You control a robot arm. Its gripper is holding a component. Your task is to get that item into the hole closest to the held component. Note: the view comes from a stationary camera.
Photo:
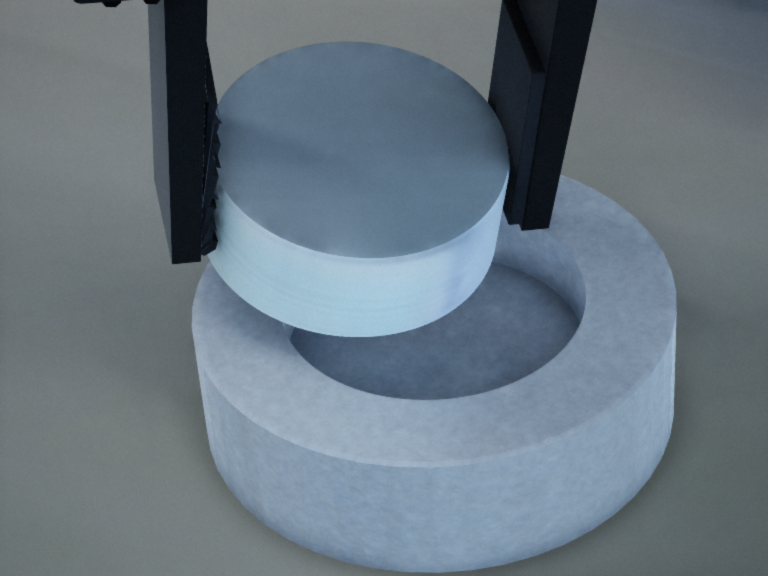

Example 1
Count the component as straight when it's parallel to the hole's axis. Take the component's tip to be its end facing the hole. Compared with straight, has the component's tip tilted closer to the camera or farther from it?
Farther from the camera.
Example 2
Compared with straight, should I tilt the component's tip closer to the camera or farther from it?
Closer to the camera.
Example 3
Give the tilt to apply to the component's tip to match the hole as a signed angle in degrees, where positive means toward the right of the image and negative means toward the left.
+8°
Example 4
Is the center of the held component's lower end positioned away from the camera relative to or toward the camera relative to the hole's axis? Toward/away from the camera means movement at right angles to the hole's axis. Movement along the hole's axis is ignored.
away
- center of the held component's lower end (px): (348,223)
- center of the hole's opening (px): (432,297)
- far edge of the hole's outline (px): (424,204)
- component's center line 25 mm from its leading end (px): (357,148)
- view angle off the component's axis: 43 degrees
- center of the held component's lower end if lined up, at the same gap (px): (430,251)
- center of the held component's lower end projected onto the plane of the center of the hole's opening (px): (352,268)
